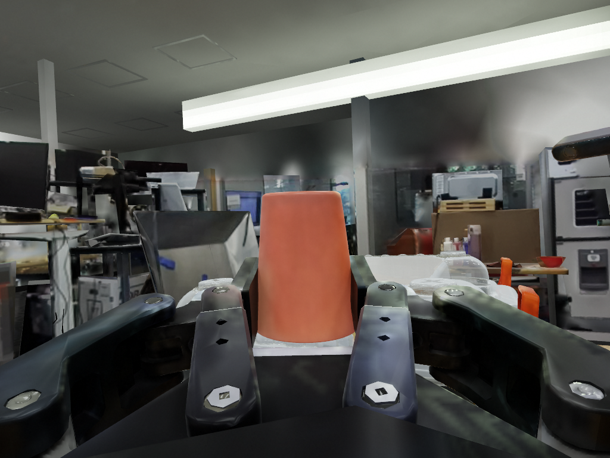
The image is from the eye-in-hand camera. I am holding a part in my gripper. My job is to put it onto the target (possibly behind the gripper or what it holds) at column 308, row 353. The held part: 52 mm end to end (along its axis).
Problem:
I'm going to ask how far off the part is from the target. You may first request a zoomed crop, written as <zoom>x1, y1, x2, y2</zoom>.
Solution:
<zoom>150, 110, 450, 410</zoom>
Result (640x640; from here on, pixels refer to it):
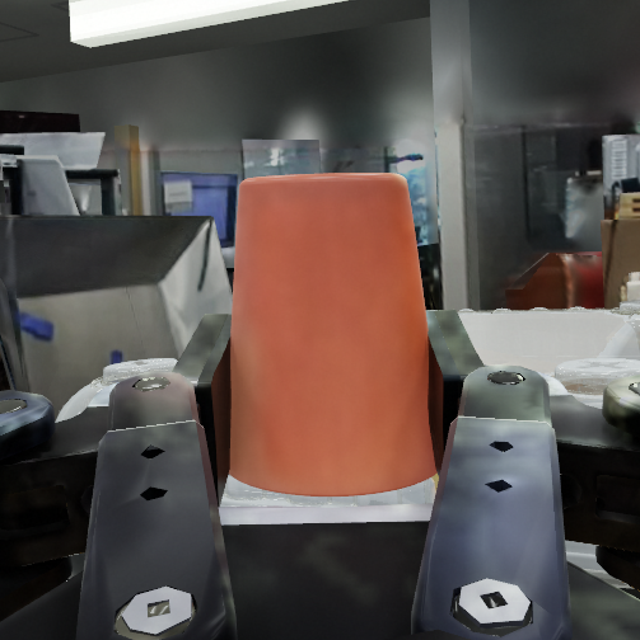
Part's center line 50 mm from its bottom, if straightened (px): (321, 189)
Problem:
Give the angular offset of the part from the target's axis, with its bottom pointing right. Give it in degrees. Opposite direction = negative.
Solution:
0
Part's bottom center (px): (334, 460)
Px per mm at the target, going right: 5.5
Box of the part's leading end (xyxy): [223, 429, 445, 501]
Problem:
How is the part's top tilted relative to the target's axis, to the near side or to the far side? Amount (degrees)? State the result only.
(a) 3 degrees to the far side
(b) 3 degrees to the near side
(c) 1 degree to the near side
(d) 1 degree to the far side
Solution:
b
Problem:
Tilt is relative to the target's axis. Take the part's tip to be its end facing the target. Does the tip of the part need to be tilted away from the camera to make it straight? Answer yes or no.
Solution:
no
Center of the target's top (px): (337, 520)
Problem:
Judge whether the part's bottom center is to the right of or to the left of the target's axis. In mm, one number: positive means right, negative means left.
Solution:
-0.1
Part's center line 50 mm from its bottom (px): (323, 189)
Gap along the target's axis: 10.2 mm
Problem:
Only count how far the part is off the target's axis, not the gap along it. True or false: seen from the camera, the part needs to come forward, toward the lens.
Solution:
True
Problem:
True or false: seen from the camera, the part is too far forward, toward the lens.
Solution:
False
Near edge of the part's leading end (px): (335, 501)
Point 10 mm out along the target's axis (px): (335, 465)
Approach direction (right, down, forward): [0.04, 1.00, 0.01]
